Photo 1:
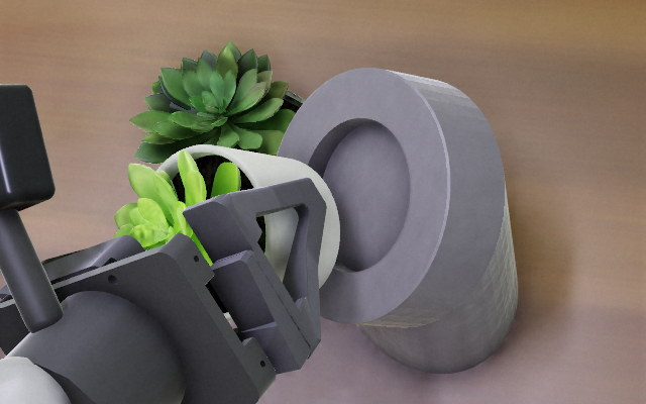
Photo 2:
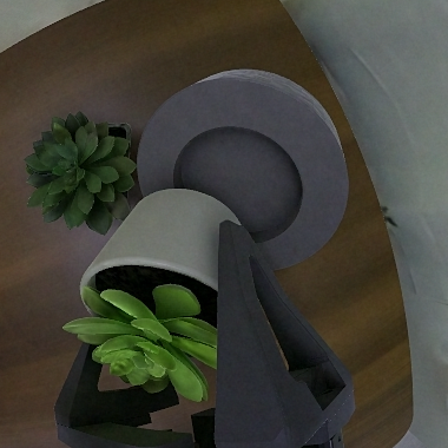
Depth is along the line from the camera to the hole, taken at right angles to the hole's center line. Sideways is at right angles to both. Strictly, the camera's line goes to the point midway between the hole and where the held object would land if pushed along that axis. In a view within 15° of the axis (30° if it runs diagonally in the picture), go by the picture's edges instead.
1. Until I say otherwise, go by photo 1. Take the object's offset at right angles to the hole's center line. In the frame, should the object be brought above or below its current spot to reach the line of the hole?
Above

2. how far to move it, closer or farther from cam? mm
closer, 29.3 mm

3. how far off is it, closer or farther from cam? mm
farther, 29.3 mm

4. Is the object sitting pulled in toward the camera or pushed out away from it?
Pushed out away from the camera, 29.3 mm.

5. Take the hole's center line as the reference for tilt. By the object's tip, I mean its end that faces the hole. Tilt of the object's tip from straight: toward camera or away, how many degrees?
Away, 8.5°

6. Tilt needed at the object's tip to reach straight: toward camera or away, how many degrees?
Toward, 8.5°

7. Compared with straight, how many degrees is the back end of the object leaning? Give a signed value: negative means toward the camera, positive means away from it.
-8.5°

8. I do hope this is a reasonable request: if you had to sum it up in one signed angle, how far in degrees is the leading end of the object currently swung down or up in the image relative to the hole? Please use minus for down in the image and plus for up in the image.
+5.8°

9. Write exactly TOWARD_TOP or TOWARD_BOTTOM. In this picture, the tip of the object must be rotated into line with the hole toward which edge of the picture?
TOWARD_BOTTOM

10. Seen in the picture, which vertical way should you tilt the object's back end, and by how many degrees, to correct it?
Up, 5.8°
